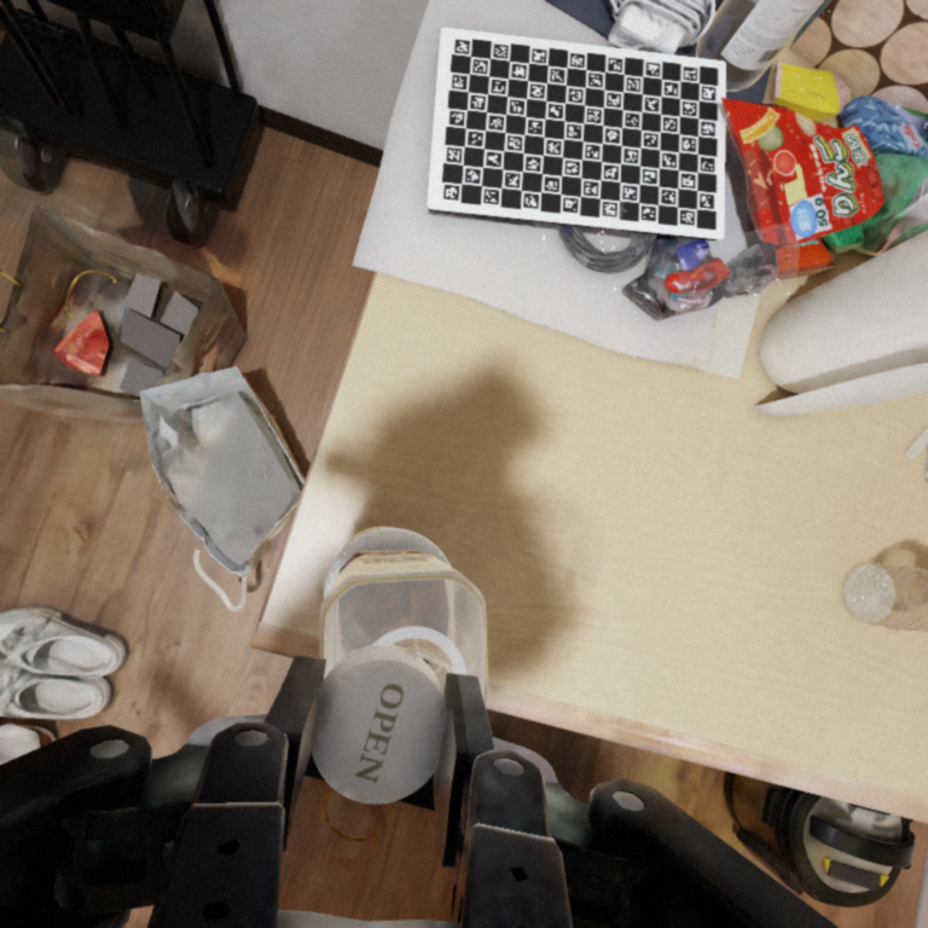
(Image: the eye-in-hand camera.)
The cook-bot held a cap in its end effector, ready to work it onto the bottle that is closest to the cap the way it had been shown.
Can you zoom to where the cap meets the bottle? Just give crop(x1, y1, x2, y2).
crop(230, 490, 560, 820)
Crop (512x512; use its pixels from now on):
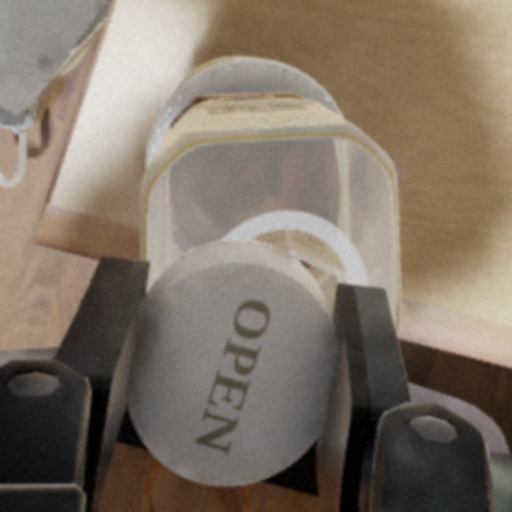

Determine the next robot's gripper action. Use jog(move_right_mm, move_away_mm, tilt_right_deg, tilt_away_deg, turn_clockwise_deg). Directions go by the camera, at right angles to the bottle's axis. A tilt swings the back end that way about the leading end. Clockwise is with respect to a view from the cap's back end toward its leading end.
jog(9.6, 3.4, 1, 4, 0)
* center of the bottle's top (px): (291, 326)
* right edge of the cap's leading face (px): (330, 318)
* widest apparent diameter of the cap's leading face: 209 px
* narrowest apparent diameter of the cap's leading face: 194 px
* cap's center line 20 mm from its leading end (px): (233, 374)
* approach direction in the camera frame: [-0.15, 0.09, 0.98]
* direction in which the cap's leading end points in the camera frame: [-0.13, 0.15, 0.98]
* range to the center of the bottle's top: 17.5 cm
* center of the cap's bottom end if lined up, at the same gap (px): (296, 347)
